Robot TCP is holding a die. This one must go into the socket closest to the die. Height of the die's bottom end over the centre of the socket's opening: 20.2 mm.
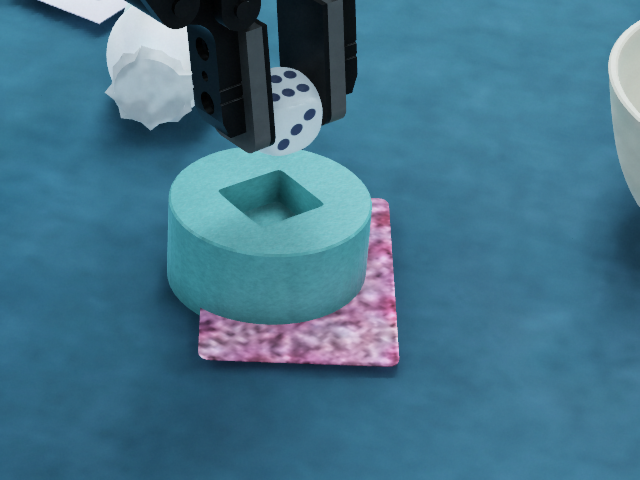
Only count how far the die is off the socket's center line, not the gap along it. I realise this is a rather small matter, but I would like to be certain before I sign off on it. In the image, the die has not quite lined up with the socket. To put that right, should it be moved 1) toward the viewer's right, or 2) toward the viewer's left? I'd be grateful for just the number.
2
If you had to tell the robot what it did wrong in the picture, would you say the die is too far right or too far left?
I'd say it's too far right.
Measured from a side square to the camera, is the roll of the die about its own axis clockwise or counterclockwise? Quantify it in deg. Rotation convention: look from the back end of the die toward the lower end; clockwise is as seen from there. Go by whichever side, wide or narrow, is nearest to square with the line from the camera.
34.5° counterclockwise
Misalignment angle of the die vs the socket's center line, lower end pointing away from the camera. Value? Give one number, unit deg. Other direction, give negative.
8.9
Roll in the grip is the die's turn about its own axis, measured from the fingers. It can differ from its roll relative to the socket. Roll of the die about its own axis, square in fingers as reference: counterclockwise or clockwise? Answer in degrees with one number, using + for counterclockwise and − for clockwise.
-2.4
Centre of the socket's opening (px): (270, 197)
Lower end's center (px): (277, 136)
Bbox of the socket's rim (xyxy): [215, 168, 326, 227]
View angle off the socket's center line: 57.3°
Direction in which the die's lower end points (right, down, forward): [-0.07, 0.73, 0.68]
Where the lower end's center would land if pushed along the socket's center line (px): (274, 197)
